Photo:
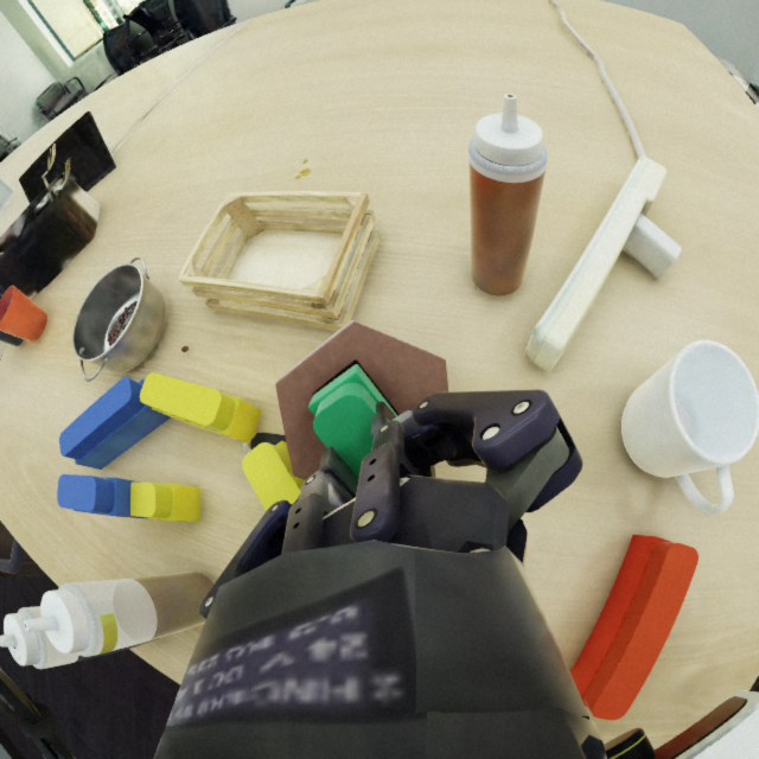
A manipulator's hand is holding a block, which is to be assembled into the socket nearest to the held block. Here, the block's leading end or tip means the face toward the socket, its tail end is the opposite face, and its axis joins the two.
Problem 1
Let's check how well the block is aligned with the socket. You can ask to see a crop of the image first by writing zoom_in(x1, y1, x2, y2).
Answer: zoom_in(240, 260, 480, 500)
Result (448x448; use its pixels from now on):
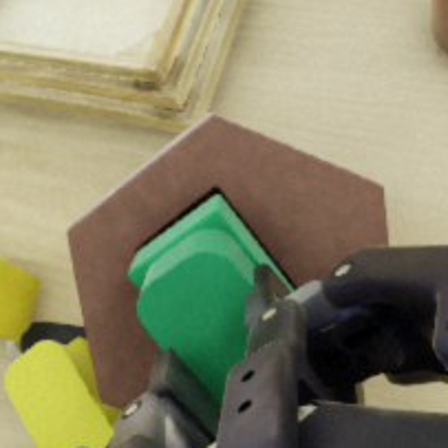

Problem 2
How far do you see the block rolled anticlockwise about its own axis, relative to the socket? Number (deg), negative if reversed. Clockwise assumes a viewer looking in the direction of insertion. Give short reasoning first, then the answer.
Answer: Across its leading end, its midline runs from (199, 332) to (282, 275)
Matched to the socket, that would run from (199, 333) to (281, 274)
So it's rolled about 1° clockwise
So: -1

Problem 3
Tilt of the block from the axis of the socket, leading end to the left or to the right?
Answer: Right

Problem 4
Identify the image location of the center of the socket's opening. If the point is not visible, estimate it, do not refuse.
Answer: (238, 298)

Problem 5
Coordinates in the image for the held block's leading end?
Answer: (240, 304)

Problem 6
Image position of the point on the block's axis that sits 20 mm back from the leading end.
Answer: (240, 331)

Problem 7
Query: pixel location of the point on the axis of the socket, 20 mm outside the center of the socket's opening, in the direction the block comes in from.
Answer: (243, 317)

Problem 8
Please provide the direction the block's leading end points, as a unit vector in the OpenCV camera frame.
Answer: [-0.04, -0.26, 0.97]

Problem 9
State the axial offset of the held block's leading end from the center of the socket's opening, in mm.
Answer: 9.1 mm

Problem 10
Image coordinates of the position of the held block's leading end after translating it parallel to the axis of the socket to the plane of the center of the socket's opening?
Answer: (238, 296)

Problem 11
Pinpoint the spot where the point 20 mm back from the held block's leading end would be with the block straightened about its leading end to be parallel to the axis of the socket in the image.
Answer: (245, 325)

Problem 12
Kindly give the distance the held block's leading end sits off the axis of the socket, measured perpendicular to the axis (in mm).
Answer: 0.7 mm
